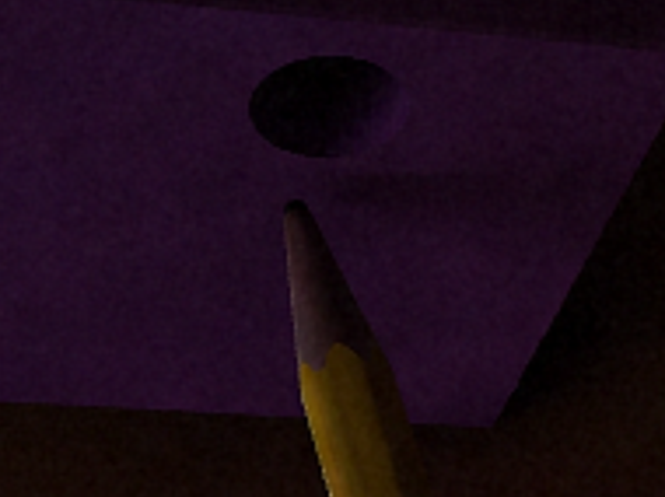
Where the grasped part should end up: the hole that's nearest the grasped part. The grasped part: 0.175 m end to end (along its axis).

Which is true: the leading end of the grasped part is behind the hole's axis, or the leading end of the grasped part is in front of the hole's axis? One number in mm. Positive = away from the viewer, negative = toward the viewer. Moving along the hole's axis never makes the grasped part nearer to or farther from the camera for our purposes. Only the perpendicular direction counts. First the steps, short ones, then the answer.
Leading end at (293, 202), hole at (329, 108)
Gap along the axis ≈ 1.8 mm
Pushed straight in, it lands at (293, 183)
Its miss has a component of 73.2 px away from the viewer
Scale that way ≈ 7.68 px/mm
Offset = 73.2 / 7.68 = 9.5 mm
=> +9.5
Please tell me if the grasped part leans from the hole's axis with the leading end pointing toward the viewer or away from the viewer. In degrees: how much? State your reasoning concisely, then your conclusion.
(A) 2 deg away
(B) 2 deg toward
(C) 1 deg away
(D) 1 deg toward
If it were straight, the grasped part would be seen about 56° from end-on
It's seen about 54° from end-on
Its rear end leans 56 - 54 = 2° toward the viewer, so its leading end points away from the viewer
=> A
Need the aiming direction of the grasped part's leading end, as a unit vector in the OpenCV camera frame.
[-0.24, -0.87, 0.43]
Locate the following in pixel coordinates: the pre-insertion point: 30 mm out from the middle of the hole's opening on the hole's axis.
(342, 472)
